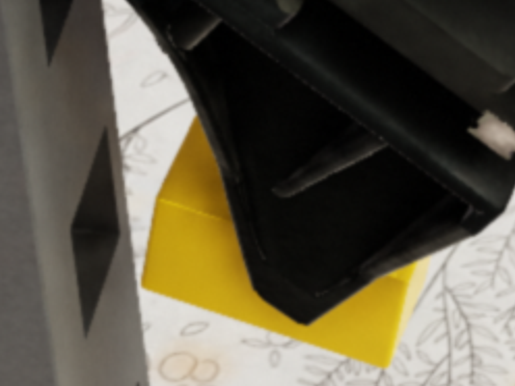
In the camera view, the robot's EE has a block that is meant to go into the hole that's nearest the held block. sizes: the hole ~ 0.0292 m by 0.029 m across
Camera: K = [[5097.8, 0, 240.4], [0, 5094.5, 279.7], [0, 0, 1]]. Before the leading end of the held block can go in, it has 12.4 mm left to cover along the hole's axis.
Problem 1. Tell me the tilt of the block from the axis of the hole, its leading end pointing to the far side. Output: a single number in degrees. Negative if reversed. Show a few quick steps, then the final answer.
If it were straight, the block would be seen about 77° from end-on
It's seen about 82° from end-on
Its rear end leans 82 - 77 = 5° to the far side, so its leading end points to the near side
=> -5
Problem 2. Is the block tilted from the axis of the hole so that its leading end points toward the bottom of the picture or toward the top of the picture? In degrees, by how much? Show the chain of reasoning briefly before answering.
Leading end at (167, 199)
30 mm back along its center line: (317, 249)
If it were straight, that would be at (323, 214)
The difference has a component of 35.0 px toward the bottom of the picture
At about 5.33 px/mm, that's 35.0 / 5.33 = 6.6 mm
Its rear end leans asin(6.6 / 30) = 13° that way, so its leading end points toward the top of the picture
=> up, 13 deg
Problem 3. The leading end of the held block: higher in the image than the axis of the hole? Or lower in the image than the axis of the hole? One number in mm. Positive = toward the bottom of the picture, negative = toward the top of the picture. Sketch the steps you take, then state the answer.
Leading end at (167, 199), hole at (95, 232)
Gap along the axis ≈ 12.4 mm
Pushed straight in, it lands at (103, 193)
Its miss has a component of 39.3 px toward the top of the picture
Scale that way ≈ 5.3 px/mm
Offset = 39.3 / 5.3 = 7.4 mm
=> -7.4
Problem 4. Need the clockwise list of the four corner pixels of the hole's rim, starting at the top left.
(106, 123), (120, 234), (85, 340), (70, 229)
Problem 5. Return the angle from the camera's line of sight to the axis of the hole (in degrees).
77 deg
